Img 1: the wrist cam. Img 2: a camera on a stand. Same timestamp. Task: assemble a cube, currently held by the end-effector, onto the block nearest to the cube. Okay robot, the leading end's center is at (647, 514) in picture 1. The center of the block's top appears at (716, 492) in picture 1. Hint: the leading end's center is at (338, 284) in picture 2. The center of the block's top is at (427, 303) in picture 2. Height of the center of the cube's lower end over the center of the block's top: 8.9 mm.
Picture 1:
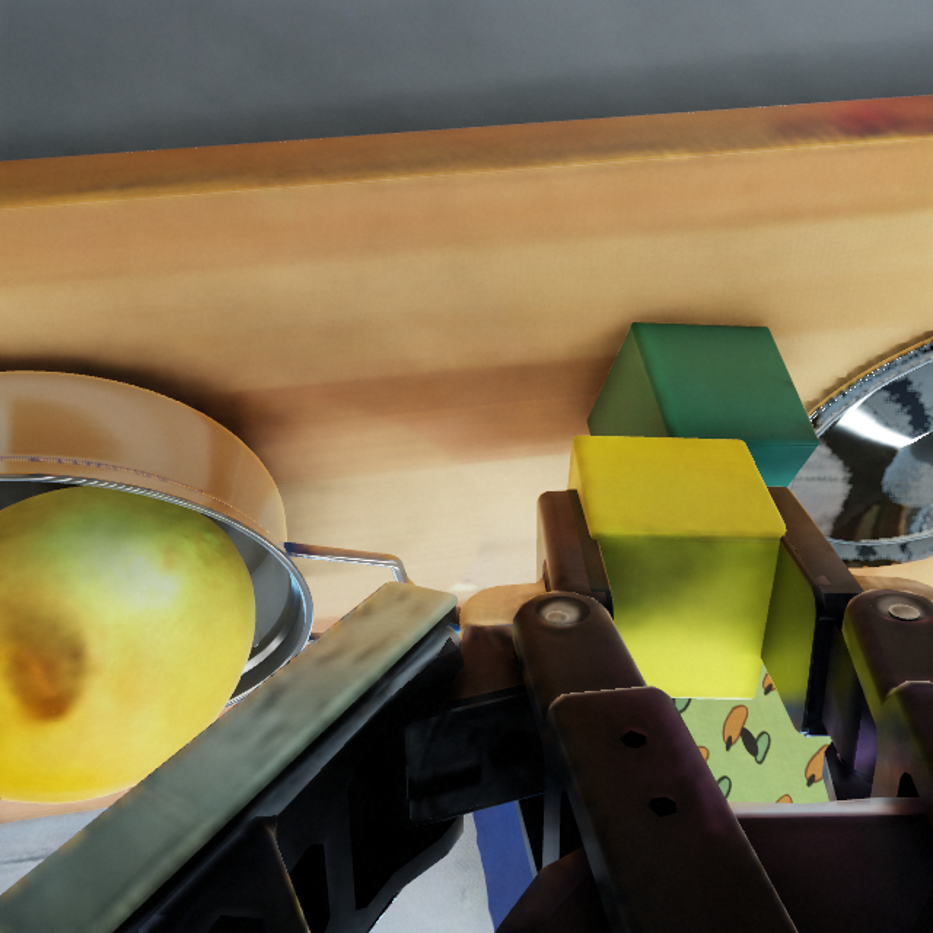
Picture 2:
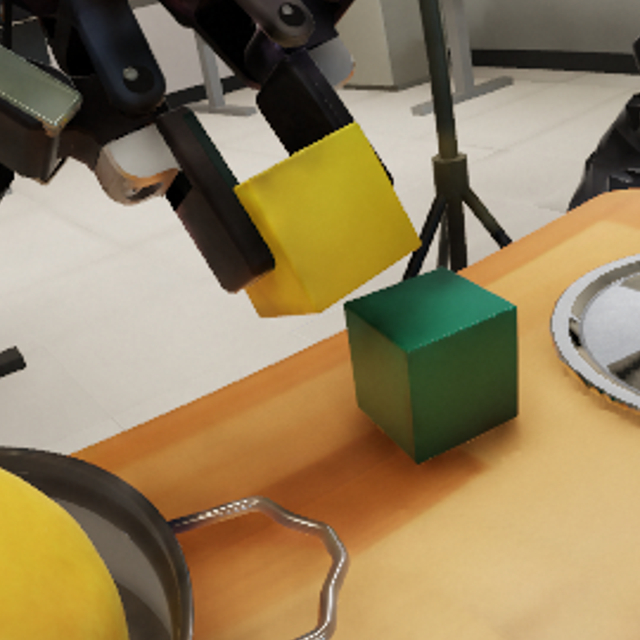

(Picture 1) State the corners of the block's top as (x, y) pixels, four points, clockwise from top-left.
(672, 440), (823, 443), (752, 536), (616, 538)
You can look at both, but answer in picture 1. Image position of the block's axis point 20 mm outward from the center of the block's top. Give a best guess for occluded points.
(749, 585)
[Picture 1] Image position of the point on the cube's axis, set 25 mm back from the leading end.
(673, 605)
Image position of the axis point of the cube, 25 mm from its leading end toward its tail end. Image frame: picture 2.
(283, 182)
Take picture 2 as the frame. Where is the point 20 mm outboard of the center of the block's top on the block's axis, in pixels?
(419, 219)
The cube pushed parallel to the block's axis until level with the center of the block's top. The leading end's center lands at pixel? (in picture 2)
(343, 320)
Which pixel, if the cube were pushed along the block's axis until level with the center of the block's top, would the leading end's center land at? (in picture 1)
(634, 473)
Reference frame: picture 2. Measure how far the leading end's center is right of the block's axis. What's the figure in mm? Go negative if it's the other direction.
-19.2
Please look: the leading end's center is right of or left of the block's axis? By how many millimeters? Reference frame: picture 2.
left, 19.2 mm
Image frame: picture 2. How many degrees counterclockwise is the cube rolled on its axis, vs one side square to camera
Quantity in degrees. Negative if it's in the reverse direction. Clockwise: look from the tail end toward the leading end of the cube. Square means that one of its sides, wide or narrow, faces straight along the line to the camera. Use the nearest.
26
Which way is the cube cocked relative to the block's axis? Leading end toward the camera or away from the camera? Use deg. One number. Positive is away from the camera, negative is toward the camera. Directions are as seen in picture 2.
-13
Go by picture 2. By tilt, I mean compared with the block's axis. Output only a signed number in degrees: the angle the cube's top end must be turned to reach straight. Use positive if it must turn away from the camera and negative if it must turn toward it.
-13
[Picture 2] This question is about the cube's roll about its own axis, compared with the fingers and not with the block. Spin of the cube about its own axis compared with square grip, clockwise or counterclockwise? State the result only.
clockwise
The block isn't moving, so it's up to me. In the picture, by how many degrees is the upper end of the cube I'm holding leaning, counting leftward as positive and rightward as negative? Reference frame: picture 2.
20°
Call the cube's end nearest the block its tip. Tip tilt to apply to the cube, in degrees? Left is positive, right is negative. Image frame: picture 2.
+20°
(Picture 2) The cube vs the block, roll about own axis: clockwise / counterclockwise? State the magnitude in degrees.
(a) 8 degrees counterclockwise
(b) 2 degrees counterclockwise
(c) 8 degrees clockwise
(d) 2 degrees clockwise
a
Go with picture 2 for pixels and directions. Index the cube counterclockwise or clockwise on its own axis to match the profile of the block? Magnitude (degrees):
clockwise, 8 degrees
